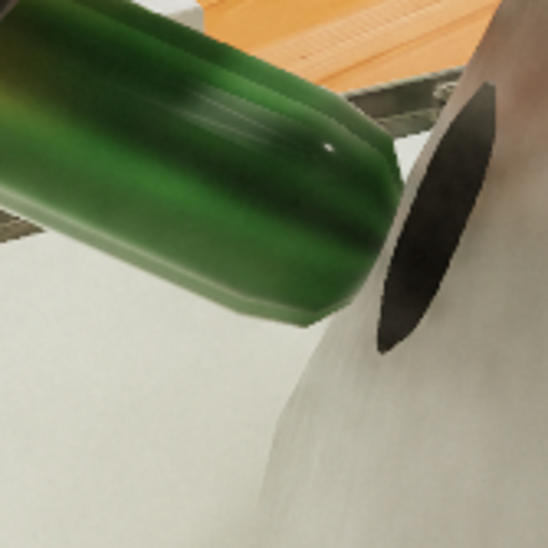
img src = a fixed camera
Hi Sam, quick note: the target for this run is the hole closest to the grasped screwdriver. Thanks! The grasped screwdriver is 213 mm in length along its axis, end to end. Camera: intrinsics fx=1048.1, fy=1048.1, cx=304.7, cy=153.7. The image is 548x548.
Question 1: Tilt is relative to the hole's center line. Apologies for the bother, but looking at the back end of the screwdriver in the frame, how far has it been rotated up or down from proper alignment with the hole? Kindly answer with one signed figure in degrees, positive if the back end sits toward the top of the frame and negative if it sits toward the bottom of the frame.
+2°

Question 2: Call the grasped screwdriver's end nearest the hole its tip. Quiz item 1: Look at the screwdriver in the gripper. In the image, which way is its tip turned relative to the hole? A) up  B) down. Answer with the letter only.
B

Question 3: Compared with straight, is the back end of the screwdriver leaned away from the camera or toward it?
Away from the camera

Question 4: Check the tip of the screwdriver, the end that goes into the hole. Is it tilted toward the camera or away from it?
Toward the camera

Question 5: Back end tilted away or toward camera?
away

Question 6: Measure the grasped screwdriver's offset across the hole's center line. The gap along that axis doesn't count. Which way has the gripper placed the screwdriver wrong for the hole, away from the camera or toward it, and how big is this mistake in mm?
Away from the camera, 2.0 mm.

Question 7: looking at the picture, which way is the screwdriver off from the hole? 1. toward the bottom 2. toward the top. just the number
1

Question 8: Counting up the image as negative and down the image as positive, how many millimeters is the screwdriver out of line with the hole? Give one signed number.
+3.5 mm
